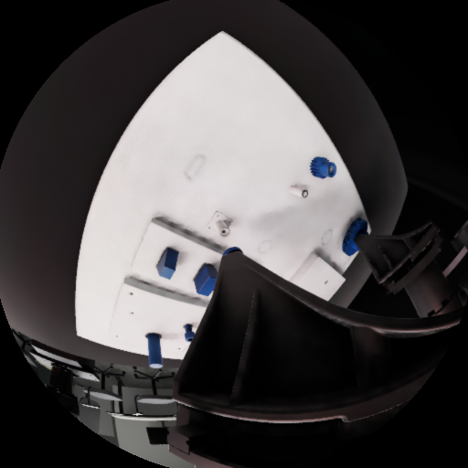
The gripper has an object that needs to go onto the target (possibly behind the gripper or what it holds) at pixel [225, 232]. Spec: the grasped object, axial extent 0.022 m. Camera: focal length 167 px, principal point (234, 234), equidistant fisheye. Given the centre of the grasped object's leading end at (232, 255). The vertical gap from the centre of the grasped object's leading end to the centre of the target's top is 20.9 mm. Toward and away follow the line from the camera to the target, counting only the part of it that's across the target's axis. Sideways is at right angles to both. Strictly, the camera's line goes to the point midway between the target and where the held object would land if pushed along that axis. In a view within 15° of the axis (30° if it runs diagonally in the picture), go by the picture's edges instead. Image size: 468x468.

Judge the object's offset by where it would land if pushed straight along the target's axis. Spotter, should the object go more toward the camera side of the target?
Yes

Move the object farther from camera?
No

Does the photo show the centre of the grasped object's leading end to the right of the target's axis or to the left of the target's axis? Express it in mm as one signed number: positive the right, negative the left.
-4.7
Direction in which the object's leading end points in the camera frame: [-0.36, -0.49, 0.79]

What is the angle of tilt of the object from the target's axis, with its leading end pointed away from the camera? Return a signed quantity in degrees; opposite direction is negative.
-4
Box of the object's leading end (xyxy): [221, 246, 241, 263]
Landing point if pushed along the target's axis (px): (222, 240)
